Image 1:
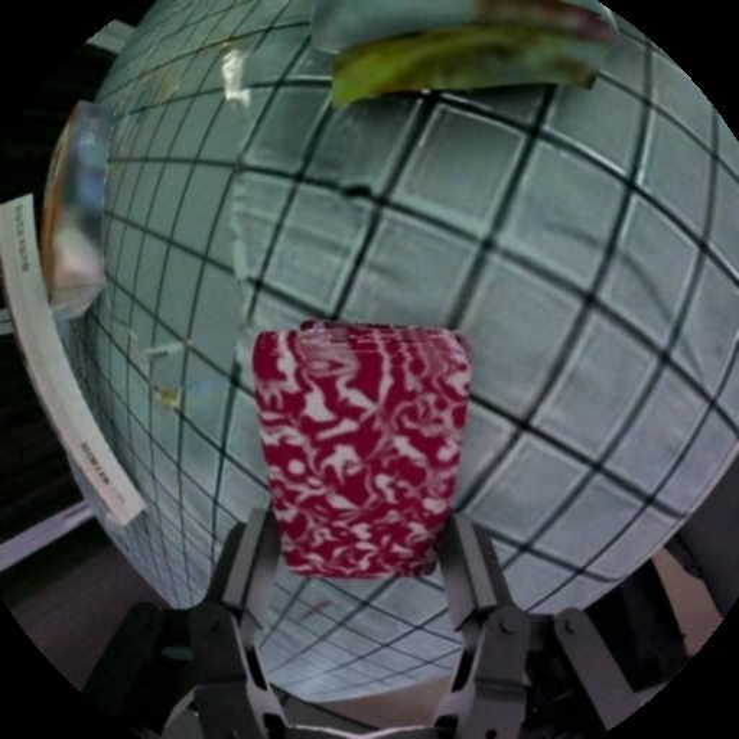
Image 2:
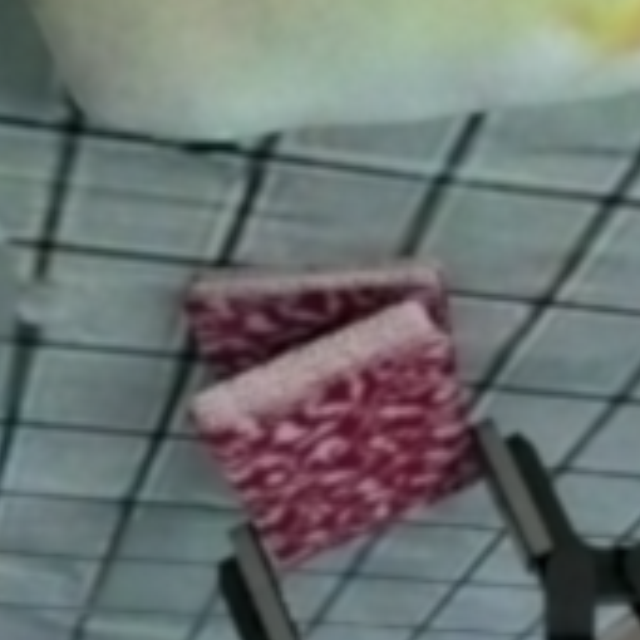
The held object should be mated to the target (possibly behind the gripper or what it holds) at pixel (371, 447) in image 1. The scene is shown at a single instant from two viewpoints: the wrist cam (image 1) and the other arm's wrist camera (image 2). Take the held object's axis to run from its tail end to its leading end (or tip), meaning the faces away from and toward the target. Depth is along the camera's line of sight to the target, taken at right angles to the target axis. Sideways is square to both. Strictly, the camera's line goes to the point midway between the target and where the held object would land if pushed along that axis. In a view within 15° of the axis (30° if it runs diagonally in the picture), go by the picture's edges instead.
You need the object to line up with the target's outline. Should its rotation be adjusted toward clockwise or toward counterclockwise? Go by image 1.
It should be adjusted toward clockwise.
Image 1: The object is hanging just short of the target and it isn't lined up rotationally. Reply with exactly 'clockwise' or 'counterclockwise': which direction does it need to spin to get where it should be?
clockwise
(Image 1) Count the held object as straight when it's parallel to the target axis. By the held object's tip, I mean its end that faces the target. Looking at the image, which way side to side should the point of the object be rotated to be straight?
Right
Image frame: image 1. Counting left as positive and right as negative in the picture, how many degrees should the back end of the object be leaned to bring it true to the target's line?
18.3°
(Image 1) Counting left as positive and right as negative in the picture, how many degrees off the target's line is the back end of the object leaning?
-18.3°
